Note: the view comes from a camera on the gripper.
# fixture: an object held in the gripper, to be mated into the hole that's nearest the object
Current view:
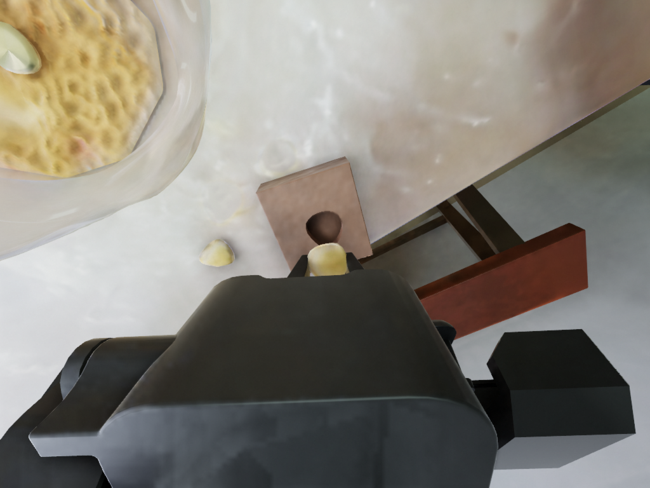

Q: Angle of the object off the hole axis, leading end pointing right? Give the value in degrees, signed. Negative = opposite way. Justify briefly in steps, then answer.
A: Leading end at [329, 259]
10 mm back along its center line: [329, 268]
If it were straight, that would be at [330, 267]
The difference has a component of 1.0 px left
At about 1.66 px/mm, that's 1.0 / 1.66 = 0.6 mm
Its tail end leans asin(0.6 / 10) = 3° that way, so its leading end points right
Final answer: 3
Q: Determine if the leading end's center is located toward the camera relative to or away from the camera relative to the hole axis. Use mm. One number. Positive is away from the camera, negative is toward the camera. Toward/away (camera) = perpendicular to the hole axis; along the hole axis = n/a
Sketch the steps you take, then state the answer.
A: Leading end at [329, 259], hole at [325, 230]
Gap along the axis ≈ 32.7 mm
Pushed straight in, it lands at [325, 236]
Its miss has a component of 6.3 px away from the camera
Scale that way ≈ 1.23 px/mm
Offset = 6.3 / 1.23 = 5.1 mm
Final answer: 5.1
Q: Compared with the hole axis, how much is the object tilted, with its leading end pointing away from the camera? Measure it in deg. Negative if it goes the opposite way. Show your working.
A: Leading end at [329, 259]
10 mm back along its center line: [329, 268]
If it were straight, that would be at [330, 267]
The difference has a component of 0.9 px away from the camera
At about 1.4 px/mm, that's 0.9 / 1.4 = 0.6 mm
Its tail end leans asin(0.6 / 10) = 3° that way, so its leading end points toward the camera
Final answer: -3
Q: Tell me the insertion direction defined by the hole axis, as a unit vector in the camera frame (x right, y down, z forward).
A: [-0.06, -0.46, 0.88]
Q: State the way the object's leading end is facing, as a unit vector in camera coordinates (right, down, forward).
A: [-0.01, -0.52, 0.85]
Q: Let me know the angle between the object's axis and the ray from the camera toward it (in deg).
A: 35°
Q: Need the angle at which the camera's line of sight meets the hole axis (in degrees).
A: 25°
